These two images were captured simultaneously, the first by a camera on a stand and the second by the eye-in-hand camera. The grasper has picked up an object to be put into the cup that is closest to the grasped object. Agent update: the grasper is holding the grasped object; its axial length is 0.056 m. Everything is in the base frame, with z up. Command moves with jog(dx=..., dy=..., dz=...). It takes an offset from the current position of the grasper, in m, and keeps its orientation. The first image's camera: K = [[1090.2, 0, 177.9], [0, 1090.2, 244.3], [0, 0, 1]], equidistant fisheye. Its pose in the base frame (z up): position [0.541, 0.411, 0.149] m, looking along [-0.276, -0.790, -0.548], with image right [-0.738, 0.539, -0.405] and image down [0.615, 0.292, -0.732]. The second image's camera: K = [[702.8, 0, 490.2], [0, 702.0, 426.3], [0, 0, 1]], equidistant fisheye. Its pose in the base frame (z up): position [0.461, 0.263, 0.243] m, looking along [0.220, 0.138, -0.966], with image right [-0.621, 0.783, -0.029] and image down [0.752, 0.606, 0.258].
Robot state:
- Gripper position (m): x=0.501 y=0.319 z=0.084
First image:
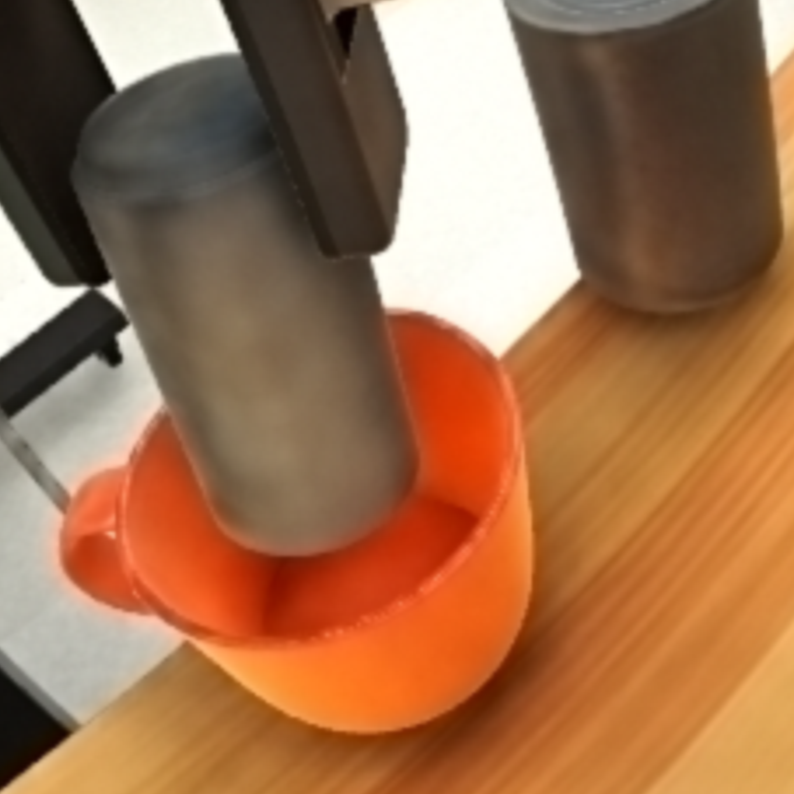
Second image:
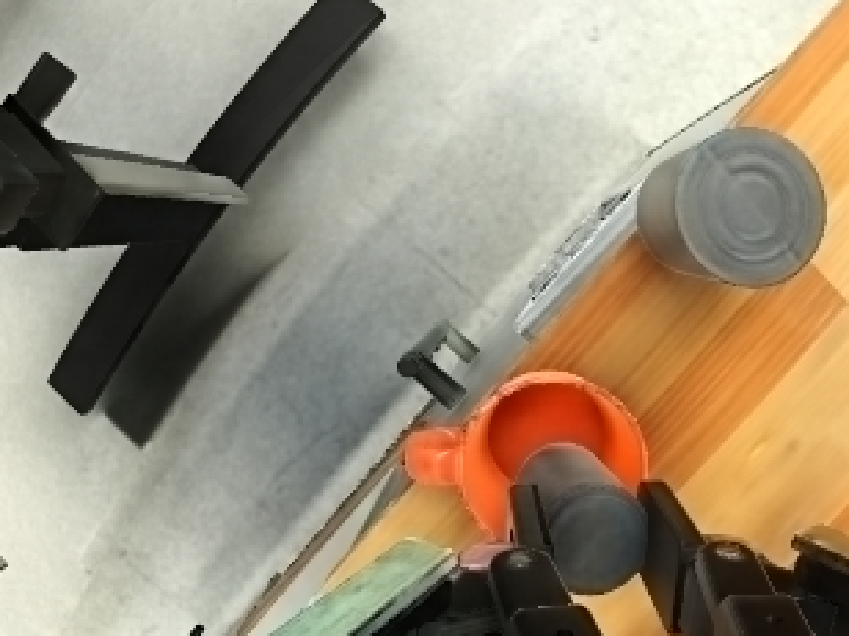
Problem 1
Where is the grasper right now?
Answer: x=0.501 y=0.319 z=0.084
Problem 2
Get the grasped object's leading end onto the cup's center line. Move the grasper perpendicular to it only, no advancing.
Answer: jog(dx=-0.002, dy=-0.005, dz=0.000)
